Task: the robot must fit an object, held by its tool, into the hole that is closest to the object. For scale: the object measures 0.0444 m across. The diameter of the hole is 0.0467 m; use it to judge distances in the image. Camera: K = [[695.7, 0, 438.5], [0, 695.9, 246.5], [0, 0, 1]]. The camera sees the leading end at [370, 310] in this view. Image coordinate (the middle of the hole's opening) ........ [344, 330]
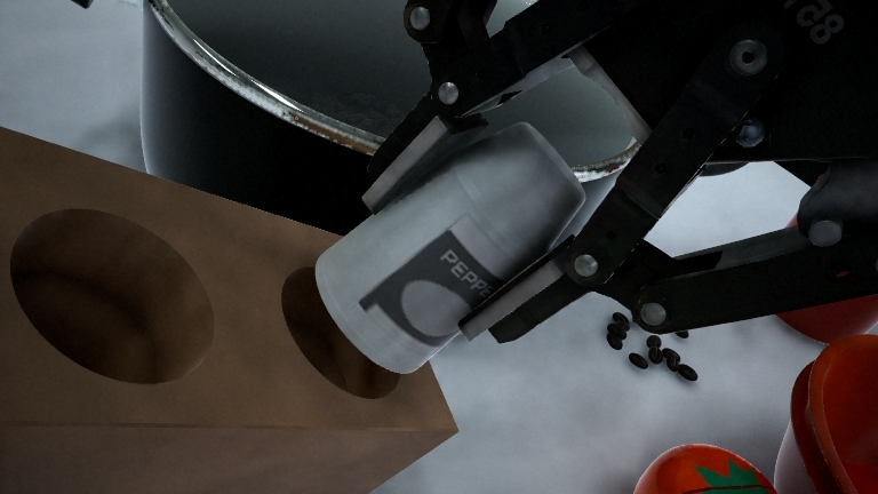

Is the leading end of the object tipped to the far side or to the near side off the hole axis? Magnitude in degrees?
near side, 5°

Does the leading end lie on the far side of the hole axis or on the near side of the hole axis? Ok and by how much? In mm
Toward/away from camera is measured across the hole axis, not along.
far side, 3 mm

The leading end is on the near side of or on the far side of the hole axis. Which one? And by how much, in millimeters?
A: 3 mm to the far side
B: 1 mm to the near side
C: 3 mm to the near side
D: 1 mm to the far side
A

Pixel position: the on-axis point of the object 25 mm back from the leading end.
[431, 260]

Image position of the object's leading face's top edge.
[323, 253]

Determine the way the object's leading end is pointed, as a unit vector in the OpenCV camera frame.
[-0.73, 0.61, 0.31]

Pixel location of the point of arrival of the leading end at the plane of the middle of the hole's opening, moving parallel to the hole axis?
[349, 328]

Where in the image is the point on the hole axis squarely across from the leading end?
[365, 312]
